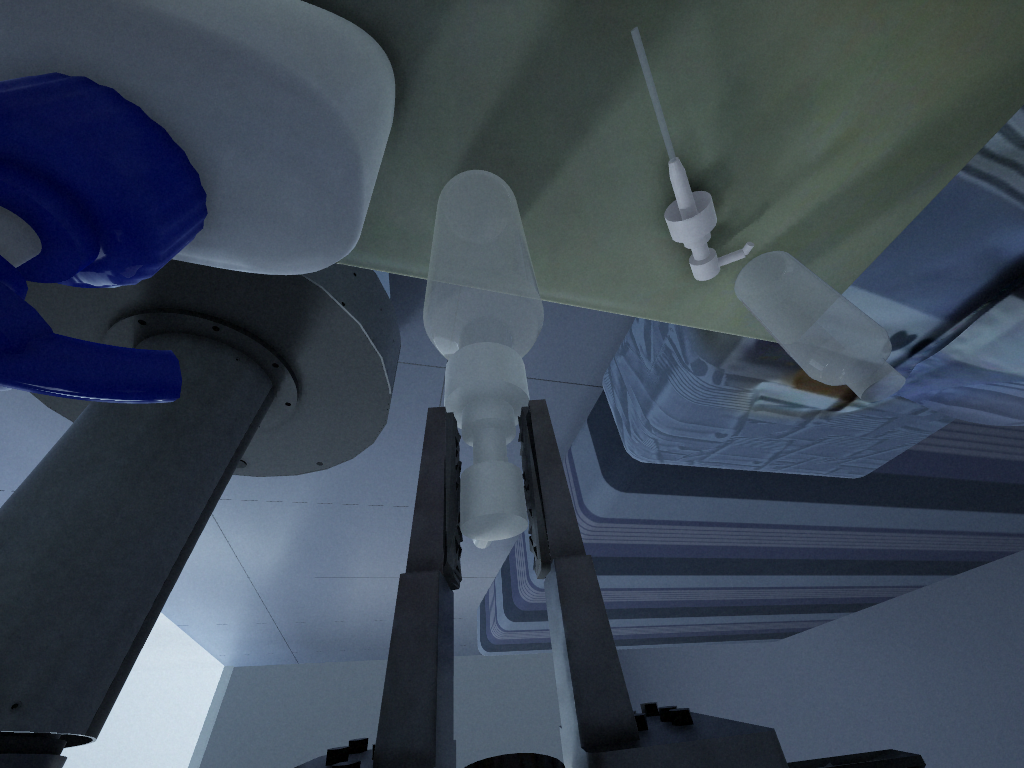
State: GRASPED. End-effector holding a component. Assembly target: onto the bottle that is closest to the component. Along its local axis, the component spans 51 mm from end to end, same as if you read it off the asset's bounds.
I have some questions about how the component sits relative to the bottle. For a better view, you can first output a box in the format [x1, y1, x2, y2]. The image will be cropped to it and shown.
[330, 280, 650, 600]
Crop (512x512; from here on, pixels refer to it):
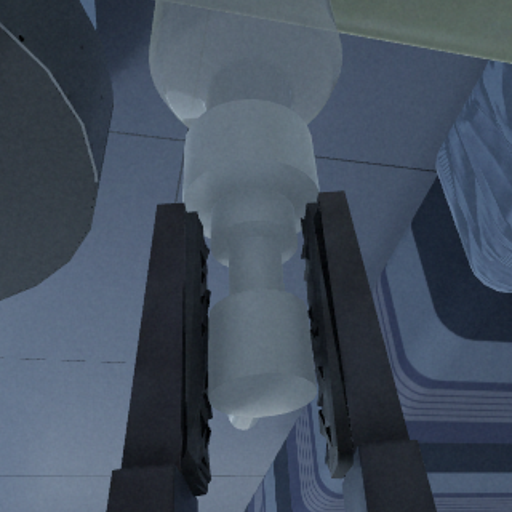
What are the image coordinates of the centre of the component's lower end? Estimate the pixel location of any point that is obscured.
(248, 144)
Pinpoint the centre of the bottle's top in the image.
(249, 99)
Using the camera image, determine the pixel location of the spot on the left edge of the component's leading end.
(185, 147)
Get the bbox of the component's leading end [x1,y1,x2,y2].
[184, 98, 311, 184]
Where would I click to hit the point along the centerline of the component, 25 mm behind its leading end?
(253, 252)
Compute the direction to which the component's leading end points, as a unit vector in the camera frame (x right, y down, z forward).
[-0.08, -0.76, 0.64]
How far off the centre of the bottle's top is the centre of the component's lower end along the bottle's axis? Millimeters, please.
18.4 mm
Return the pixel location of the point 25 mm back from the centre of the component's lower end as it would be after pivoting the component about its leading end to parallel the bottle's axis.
(254, 244)
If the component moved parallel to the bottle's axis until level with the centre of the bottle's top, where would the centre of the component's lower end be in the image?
(245, 87)
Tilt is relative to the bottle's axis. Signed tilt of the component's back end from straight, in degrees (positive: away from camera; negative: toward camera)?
+5°
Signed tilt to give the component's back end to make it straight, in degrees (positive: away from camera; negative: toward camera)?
-5°
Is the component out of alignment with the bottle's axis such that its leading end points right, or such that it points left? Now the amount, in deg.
0 deg
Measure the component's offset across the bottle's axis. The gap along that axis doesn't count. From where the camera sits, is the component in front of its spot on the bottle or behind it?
in front
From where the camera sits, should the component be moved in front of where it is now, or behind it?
behind
